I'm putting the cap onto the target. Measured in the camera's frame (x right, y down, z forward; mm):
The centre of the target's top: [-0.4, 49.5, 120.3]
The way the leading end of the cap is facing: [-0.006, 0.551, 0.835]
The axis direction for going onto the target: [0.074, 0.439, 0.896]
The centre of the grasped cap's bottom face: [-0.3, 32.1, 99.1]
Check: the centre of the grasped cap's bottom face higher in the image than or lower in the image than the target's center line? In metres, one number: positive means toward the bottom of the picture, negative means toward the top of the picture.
-0.0063

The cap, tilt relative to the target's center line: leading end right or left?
left

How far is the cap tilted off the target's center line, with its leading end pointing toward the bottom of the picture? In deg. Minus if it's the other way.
7.3

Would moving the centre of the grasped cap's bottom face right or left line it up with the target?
left
